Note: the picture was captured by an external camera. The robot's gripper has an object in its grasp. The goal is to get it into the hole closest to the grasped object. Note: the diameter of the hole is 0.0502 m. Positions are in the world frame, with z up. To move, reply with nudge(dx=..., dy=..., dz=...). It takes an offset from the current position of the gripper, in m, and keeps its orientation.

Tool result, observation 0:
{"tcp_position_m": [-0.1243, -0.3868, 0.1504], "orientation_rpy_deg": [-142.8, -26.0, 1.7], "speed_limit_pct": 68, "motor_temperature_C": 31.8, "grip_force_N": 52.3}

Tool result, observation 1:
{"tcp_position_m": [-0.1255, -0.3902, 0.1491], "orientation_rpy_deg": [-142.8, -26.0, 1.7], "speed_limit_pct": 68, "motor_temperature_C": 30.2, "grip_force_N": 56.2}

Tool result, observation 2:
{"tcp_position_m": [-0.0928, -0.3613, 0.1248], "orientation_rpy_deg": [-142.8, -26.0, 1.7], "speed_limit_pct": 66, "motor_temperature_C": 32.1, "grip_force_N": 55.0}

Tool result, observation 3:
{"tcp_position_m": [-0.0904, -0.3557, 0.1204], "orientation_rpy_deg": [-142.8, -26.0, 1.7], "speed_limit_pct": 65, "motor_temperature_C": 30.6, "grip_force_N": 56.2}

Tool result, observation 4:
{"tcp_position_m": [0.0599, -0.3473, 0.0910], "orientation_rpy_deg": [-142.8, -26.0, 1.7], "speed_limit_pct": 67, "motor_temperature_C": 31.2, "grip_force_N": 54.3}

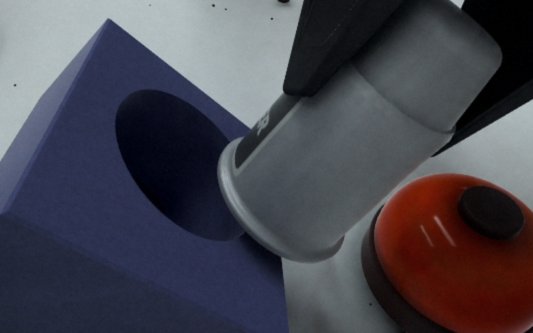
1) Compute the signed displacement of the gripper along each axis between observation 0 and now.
[0.1842, 0.0395, -0.0594]

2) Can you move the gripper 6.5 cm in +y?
nudge(dx=0.0000, dy=0.0650, dz=0.0000)
